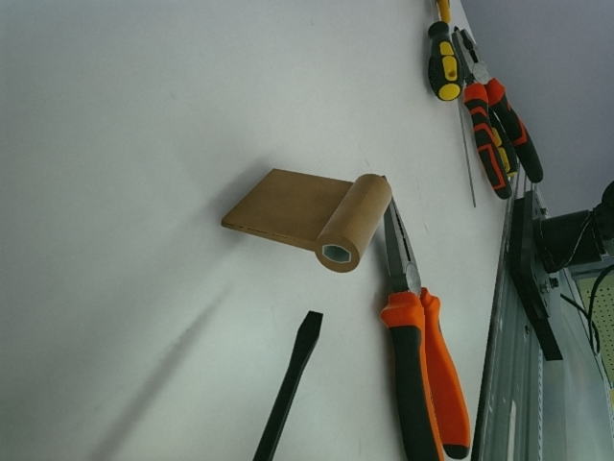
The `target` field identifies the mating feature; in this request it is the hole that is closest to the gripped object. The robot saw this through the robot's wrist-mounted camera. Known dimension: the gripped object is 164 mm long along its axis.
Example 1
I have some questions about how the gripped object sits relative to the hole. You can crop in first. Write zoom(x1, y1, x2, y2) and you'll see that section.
zoom(230, 190, 440, 400)
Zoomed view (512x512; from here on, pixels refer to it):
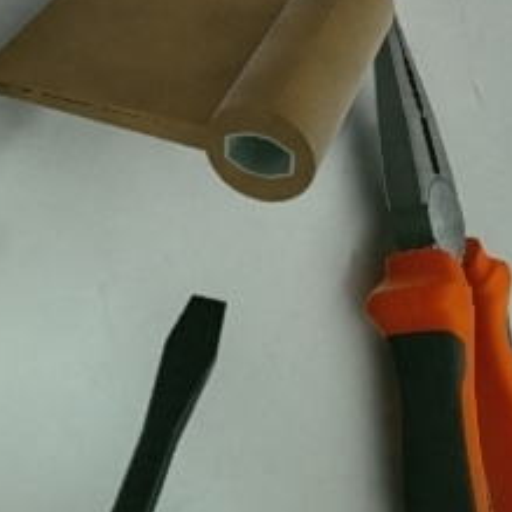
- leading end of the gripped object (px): [209, 299]
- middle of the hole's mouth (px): [258, 155]
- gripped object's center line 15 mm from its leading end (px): [176, 389]
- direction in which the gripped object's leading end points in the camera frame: [0.28, -0.59, 0.75]
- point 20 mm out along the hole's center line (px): [204, 250]
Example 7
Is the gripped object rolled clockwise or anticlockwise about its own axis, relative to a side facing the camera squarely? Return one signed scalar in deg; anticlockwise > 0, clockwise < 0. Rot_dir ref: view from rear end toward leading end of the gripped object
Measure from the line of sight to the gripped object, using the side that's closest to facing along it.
12
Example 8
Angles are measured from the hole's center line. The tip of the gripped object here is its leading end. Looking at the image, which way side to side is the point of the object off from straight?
Left
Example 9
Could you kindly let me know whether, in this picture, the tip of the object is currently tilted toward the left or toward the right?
The tip is tilted toward the left.
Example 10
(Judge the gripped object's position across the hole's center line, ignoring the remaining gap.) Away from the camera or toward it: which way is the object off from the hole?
away
